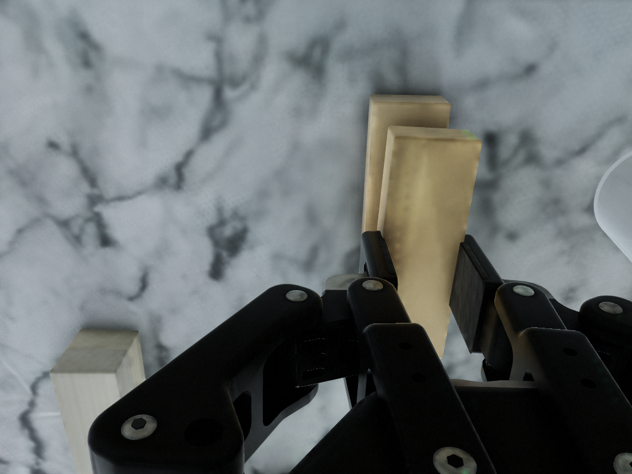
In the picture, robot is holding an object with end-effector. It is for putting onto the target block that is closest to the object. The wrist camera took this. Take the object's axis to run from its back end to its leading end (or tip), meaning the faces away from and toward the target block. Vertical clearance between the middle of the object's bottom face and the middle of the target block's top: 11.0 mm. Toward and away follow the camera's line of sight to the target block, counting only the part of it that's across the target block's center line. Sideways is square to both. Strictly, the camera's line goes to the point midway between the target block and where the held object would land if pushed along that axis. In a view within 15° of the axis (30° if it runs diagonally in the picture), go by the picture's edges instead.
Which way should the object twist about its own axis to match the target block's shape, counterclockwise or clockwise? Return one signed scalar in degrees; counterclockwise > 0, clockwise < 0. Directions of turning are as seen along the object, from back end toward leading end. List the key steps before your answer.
Across its leading end, its midline runs from (375, 237) to (450, 240)
Matched to the target block, that would run from (375, 238) to (450, 239)
So it's rolled about 2° clockwise
Answer: 2
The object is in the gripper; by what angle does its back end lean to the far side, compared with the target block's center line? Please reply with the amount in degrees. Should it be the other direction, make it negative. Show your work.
If it were straight, the object would be seen about 27° from end-on
It's seen about 26° from end-on
Its back end leans 27 - 26 = 1° to the near side, so its leading end points to the far side
Answer: -1
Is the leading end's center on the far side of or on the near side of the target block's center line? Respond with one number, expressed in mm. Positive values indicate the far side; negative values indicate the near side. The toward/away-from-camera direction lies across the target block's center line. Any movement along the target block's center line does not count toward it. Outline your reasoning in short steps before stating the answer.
Leading end at (413, 239), target block at (402, 212)
Gap along the axis ≈ 11.0 mm
Pushed straight on, it lands at (408, 225)
Its miss has a component of 14.9 px to the far side
Scale that way ≈ 2.6 px/mm
Offset = 14.9 / 2.6 = 5.7 mm
Answer: 5.7
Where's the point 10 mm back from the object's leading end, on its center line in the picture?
(418, 252)
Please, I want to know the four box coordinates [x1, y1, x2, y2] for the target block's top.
[359, 101, 453, 305]
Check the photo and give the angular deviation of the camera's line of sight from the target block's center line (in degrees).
24
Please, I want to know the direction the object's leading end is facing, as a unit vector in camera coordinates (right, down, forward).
[0.01, -0.41, 0.91]
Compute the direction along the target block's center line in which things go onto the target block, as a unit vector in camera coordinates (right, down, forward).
[0.01, -0.42, 0.91]
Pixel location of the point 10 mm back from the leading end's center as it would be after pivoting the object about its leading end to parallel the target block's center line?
(417, 252)
